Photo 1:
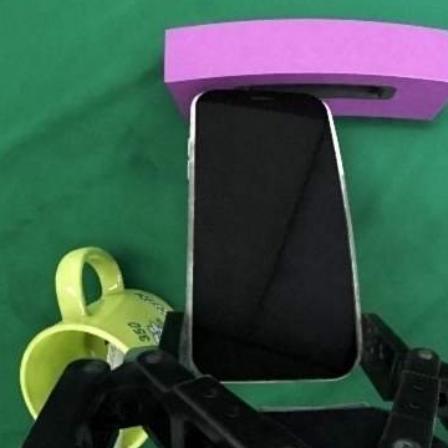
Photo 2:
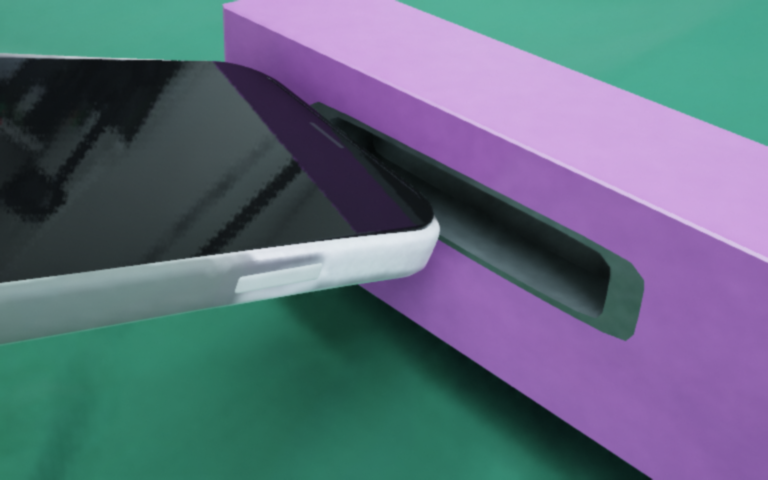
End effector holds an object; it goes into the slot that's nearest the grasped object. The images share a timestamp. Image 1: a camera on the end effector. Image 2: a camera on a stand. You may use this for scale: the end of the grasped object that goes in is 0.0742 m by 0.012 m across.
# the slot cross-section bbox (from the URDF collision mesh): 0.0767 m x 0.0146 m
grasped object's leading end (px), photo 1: (260, 95)
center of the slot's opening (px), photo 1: (315, 91)
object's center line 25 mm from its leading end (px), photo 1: (263, 130)
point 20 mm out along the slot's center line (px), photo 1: (319, 123)
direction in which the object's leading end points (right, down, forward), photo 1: [0.01, -0.97, 0.23]
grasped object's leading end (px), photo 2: (344, 158)
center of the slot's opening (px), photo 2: (451, 208)
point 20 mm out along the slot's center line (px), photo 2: (376, 240)
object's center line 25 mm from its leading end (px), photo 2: (252, 163)
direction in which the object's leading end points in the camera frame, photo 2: [0.70, -0.09, 0.71]
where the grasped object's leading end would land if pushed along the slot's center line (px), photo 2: (350, 156)
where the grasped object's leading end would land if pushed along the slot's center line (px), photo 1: (260, 92)
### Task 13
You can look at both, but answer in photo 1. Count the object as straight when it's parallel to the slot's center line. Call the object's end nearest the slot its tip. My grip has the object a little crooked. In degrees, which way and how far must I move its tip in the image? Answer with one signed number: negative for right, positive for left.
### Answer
-2°
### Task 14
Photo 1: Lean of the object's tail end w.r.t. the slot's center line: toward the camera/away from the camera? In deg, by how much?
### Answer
15° toward
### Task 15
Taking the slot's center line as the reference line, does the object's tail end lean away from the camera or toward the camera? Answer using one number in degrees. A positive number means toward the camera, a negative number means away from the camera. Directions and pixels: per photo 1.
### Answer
15
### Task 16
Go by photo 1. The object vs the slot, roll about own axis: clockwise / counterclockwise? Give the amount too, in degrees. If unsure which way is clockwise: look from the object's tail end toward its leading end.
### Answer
9° clockwise
